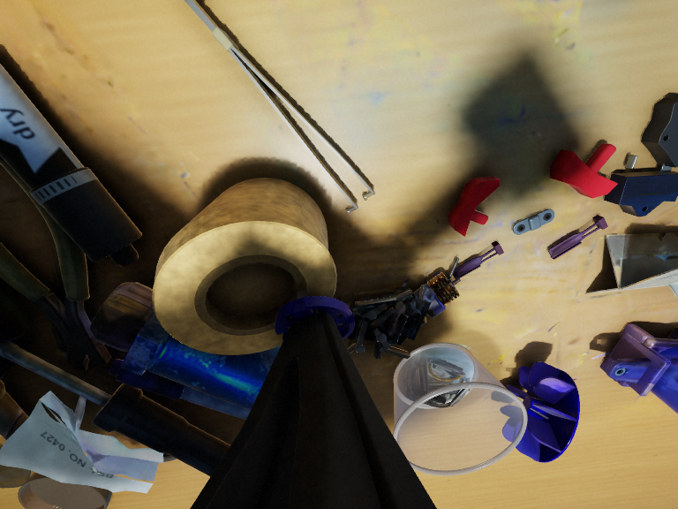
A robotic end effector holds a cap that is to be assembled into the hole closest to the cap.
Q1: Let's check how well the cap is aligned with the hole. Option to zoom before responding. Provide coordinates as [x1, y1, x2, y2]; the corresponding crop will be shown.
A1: [170, 160, 490, 480]
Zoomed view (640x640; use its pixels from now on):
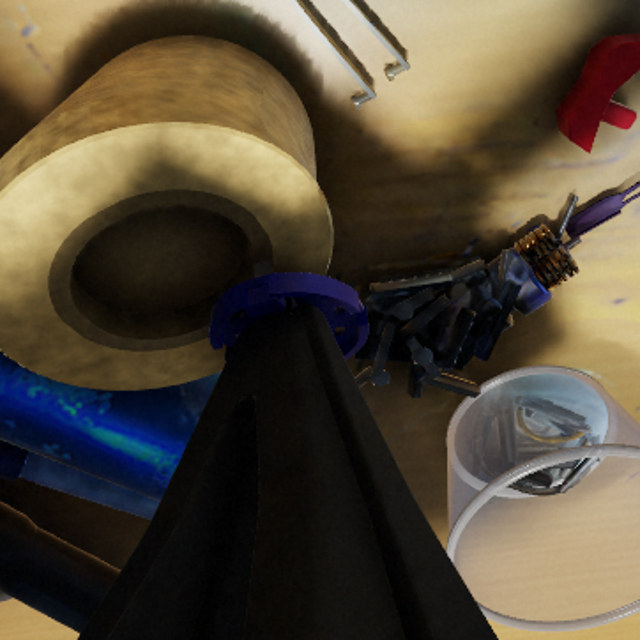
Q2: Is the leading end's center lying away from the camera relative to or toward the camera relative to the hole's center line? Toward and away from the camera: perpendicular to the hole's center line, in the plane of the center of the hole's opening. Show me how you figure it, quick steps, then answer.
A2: Leading end at (288, 294), hole at (167, 277)
Gap along the axis ≈ 1.6 mm
Pushed straight in, it lands at (286, 288)
Its miss has a component of 45.1 px away from the camera
Scale that way ≈ 4.01 px/mm
Offset = 45.1 / 4.01 = 11.2 mm
Final answer: Away
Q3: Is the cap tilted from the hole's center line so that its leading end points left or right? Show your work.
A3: Leading end at (288, 294)
10 mm back along its center line: (290, 343)
If it were straight, that would be at (304, 336)
The difference has a component of 15.8 px left
At about 5.95 px/mm, that's 15.8 / 5.95 = 2.7 mm
Its tail end leans asin(2.7 / 10) = 16° that way, so its leading end points right
Final answer: Right
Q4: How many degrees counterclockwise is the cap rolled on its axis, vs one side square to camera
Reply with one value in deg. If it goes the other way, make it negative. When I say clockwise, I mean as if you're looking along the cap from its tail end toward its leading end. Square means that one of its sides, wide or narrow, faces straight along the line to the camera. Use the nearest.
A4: +22
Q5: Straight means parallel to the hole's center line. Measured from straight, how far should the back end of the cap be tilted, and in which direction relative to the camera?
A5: 7°, toward the camera
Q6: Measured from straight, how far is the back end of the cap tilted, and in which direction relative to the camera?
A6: 7°, away from the camera
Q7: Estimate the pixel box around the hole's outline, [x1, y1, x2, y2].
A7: [70, 205, 255, 339]
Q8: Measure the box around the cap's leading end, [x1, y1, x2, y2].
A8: [253, 258, 319, 325]
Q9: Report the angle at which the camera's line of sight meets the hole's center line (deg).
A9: 44°
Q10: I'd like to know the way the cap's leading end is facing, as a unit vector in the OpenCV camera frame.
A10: [-0.07, -0.72, 0.69]
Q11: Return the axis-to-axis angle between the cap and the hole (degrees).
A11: 17°
